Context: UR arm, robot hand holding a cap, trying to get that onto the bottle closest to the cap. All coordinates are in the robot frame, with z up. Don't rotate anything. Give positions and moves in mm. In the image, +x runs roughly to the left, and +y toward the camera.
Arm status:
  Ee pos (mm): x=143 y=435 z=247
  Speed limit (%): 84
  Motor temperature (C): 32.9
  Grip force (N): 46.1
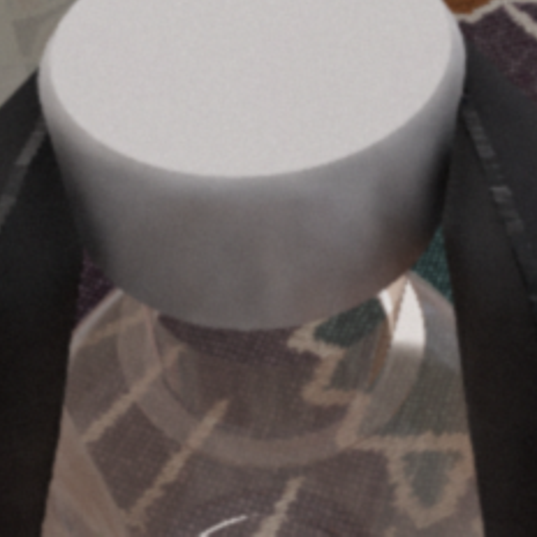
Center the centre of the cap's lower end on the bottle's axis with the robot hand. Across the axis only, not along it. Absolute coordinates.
x=141 y=431 z=247
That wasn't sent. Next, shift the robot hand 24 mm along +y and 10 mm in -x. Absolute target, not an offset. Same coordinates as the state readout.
x=133 y=459 z=247
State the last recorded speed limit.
84%
